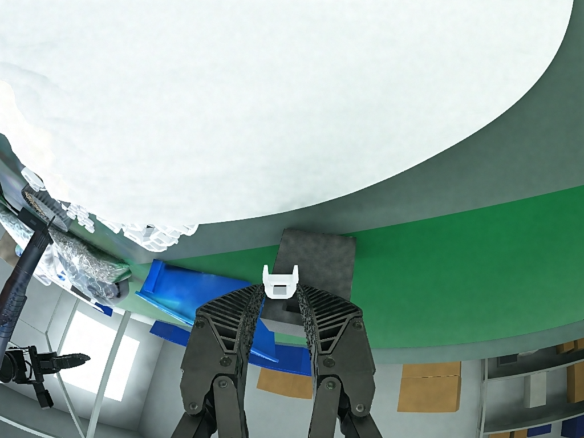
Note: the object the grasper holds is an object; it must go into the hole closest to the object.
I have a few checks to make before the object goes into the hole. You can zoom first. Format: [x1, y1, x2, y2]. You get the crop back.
[210, 240, 350, 380]
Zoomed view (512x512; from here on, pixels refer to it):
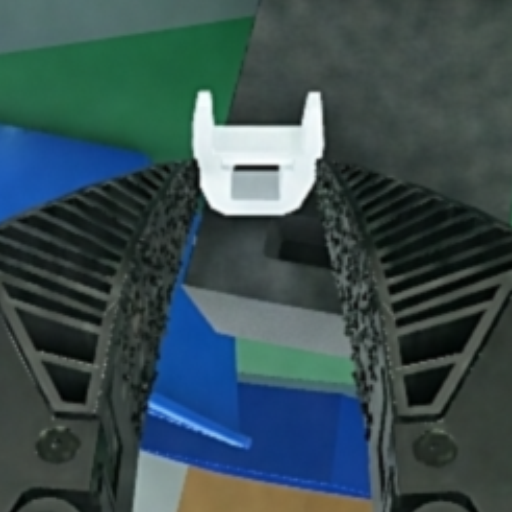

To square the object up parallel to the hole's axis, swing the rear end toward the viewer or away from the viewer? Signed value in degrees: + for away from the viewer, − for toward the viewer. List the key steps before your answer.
If it were straight, the object would be seen about 22° from end-on
It's seen about 33° from end-on
Its rear end leans 33 - 22 = 11° away from the viewer, so its leading end points toward the viewer
Answer: -11

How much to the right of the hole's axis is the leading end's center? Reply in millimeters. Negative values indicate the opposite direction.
-12.0

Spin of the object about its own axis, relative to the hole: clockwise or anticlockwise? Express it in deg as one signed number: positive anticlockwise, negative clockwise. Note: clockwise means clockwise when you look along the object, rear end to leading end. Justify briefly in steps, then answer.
Across its leading end, its midline runs from (216, 201) to (291, 201)
Matched to the hole, that would run from (217, 193) to (291, 209)
So it's rolled about 15° anticlockwise
Answer: +15

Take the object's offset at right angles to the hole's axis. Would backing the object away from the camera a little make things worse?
Yes

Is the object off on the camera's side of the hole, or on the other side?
the other side

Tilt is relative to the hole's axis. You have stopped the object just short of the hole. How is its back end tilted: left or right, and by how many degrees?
Right, 12°

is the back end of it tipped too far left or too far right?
right

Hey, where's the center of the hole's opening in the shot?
(331, 244)

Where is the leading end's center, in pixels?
(254, 201)

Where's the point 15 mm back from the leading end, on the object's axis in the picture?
(256, 156)

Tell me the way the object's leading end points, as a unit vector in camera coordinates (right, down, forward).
[-0.07, 0.76, 0.64]

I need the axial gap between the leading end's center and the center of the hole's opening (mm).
1.8

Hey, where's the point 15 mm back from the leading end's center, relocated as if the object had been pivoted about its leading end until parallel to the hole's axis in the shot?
(243, 173)

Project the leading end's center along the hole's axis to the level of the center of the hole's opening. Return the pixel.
(255, 204)

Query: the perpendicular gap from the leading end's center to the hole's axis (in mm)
17.1
